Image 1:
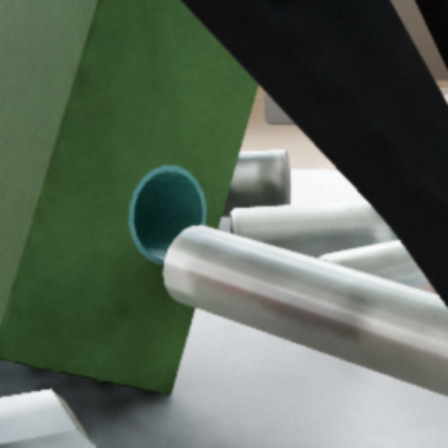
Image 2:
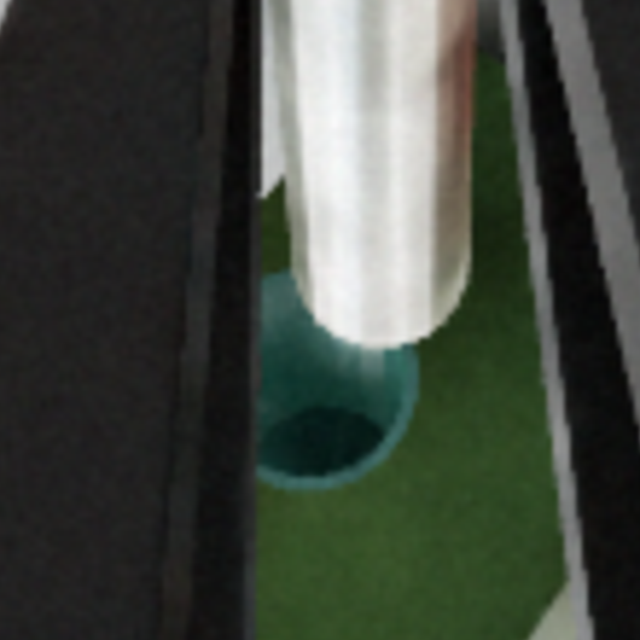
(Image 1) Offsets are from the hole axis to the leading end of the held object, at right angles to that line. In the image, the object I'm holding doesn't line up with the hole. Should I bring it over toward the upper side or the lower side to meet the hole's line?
upper
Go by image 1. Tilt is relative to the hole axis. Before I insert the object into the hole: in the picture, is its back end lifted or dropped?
Dropped
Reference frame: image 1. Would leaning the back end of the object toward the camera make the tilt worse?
No
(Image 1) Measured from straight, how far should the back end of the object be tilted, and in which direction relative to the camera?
3°, toward the camera
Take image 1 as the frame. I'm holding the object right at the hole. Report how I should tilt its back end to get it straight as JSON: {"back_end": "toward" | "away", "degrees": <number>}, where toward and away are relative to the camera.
{"back_end": "toward", "degrees": 3}
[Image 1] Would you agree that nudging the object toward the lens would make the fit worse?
Yes
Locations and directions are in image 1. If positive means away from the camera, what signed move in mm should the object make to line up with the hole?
+2.5 mm
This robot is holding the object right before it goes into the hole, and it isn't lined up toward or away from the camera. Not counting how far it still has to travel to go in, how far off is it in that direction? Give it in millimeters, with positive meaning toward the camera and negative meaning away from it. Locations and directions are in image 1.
+2.5 mm
